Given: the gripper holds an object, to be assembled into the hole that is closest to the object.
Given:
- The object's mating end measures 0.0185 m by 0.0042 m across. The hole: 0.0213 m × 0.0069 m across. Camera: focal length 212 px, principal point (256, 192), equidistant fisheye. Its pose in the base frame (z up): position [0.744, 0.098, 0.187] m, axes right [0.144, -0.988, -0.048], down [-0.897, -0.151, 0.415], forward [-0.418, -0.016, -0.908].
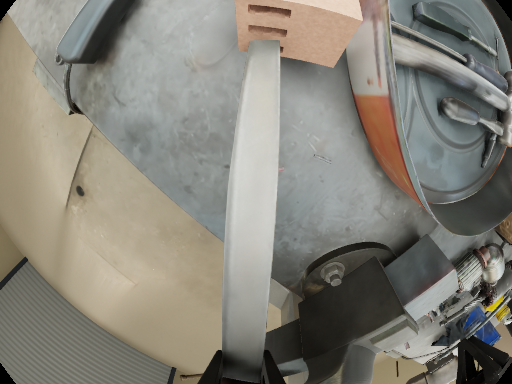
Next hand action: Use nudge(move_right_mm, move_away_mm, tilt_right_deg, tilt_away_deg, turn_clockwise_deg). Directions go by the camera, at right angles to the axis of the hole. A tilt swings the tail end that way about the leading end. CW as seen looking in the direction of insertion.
nudge(0.2, -2.8, -4, -1, 9)

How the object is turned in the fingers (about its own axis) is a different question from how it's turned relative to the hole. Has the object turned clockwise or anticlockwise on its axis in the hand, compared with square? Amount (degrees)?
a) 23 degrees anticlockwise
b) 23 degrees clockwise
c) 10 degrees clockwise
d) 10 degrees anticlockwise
d

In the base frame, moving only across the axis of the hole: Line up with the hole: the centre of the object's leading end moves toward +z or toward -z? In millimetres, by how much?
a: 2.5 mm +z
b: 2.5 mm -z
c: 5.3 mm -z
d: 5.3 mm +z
a

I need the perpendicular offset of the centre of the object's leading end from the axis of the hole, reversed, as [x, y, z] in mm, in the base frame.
[1.2, -0.4, 2.5]

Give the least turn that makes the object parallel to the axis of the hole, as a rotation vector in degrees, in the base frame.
[-2, 1, -4]
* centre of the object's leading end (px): (264, 42)
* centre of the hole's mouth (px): (267, 31)
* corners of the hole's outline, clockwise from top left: (248, 24), (287, 29), (285, 37), (248, 32)
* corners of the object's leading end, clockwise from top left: (249, 40), (279, 39), (280, 44), (250, 44)
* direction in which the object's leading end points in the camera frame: [0.08, -1.00, 0.01]
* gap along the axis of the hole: 6.8 mm
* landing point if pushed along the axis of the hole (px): (266, 34)
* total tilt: 4 degrees
